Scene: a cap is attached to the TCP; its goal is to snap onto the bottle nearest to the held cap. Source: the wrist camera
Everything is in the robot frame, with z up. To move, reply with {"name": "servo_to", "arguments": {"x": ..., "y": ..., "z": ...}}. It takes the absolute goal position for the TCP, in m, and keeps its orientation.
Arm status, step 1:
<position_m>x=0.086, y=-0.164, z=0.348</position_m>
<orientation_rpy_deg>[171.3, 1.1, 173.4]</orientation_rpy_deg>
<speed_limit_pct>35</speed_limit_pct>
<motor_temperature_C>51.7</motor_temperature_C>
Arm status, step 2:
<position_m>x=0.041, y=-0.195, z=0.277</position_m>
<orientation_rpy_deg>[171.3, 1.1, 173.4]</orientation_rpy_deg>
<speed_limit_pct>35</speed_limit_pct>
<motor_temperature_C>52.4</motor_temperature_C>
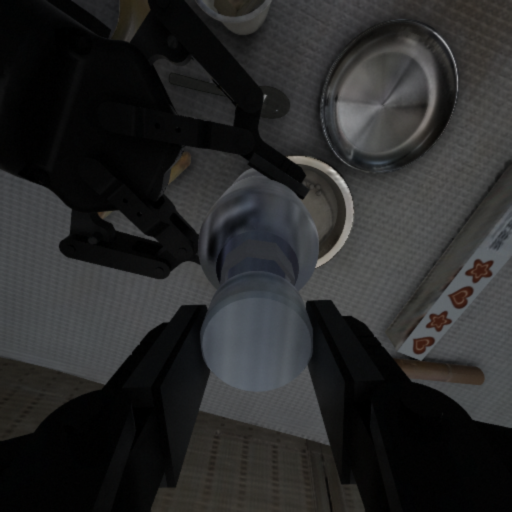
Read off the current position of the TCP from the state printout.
x=0.041, y=-0.195, z=0.277
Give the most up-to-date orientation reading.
[171.3, 1.1, 173.4]
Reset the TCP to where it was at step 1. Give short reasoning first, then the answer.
Now at x=0.041, y=-0.195, z=0.277
Move by x=0.045, y=0.031, z=0.071
x: 0.041 + 0.045 = 0.086
y: -0.195 + 0.031 = -0.164
z: 0.277 + 0.071 = 0.348
So: {"name": "servo_to", "arguments": {"x": 0.086, "y": -0.164, "z": 0.348}}
